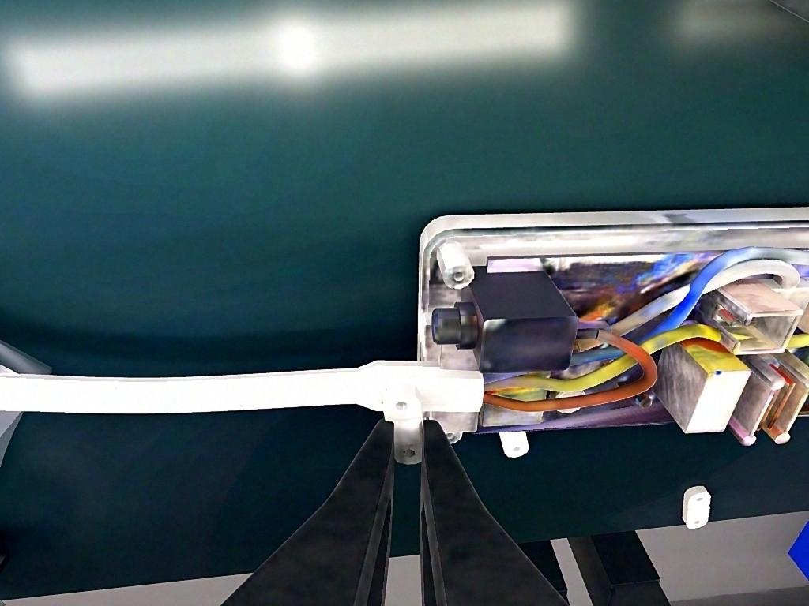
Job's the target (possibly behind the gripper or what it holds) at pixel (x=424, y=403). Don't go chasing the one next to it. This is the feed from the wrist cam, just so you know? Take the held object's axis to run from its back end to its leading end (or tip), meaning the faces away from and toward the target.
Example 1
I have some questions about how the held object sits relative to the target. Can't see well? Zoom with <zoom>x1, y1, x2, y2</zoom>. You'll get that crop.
<zoom>240, 290, 520, 570</zoom>
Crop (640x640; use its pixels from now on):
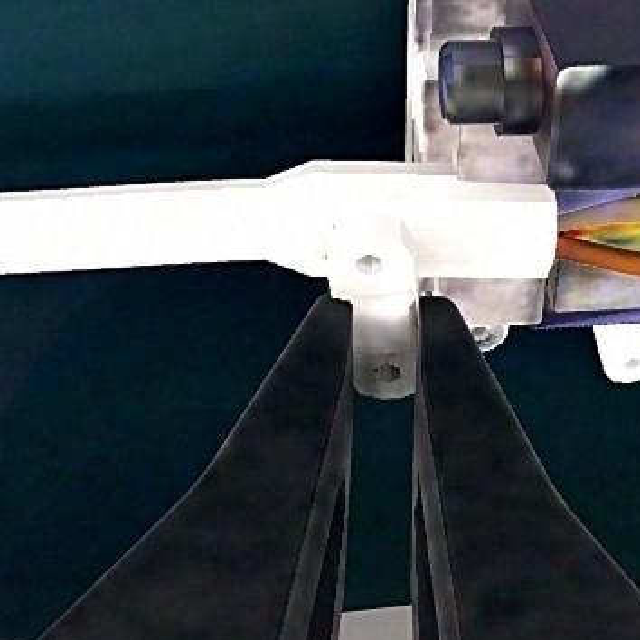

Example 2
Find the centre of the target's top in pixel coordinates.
[422, 258]

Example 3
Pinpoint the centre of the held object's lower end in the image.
[380, 297]

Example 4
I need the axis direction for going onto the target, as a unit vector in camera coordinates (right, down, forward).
[-0.07, -0.51, 0.86]

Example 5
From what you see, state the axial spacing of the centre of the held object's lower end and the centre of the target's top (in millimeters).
7.2 mm

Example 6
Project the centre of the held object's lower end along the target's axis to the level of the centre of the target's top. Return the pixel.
[374, 245]

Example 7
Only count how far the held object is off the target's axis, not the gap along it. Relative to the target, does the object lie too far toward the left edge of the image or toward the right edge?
It lies too far toward the left edge.

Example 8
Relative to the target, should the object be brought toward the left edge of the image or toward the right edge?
It should be brought toward the right edge.

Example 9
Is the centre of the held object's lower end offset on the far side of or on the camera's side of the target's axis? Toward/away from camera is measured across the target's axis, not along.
camera's side

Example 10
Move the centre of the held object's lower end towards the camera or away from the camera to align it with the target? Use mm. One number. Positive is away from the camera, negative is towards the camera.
2.4

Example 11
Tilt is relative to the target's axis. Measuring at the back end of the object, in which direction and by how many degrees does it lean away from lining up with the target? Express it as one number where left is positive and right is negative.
+6°

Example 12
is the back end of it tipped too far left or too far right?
left
